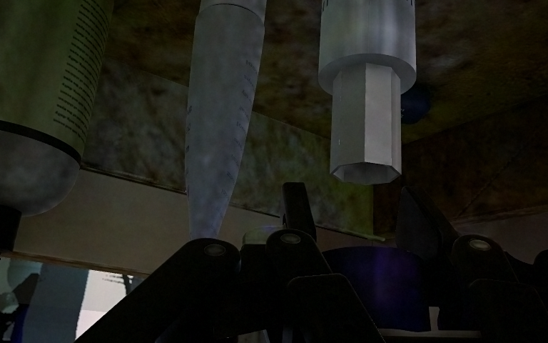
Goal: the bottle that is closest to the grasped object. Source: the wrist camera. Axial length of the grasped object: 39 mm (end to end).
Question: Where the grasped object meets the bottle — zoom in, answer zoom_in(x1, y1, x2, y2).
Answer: zoom_in(240, 63, 520, 343)
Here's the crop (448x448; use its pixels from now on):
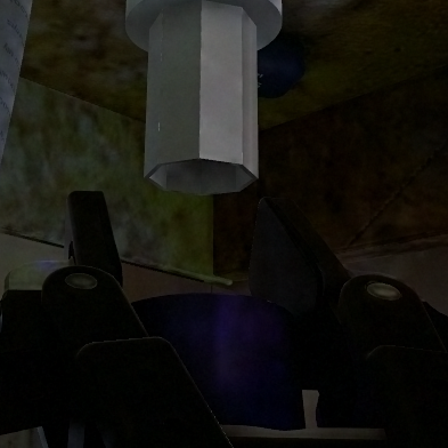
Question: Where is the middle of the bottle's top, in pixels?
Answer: (200, 178)
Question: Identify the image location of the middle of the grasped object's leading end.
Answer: (195, 324)
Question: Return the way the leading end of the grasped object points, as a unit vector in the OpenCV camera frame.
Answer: [0.02, -0.88, 0.47]
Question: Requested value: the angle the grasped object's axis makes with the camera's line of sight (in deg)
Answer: 72.4
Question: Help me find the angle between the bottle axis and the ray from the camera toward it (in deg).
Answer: 70.6
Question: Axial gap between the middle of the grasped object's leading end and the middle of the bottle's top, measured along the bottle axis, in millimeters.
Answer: 32.9 mm
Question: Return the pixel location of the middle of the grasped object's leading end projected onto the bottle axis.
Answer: (198, 334)
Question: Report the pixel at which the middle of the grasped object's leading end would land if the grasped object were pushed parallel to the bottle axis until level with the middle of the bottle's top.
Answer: (198, 157)
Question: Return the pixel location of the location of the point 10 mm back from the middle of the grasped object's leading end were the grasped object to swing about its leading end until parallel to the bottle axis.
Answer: (194, 379)
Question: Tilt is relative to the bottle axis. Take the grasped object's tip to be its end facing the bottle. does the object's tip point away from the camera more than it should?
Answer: yes
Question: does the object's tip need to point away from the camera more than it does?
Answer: no
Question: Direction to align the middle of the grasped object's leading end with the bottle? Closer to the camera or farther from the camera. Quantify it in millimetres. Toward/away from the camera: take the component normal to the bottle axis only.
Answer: 12.2 mm farther
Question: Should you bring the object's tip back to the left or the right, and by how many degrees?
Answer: The right, 4.3°
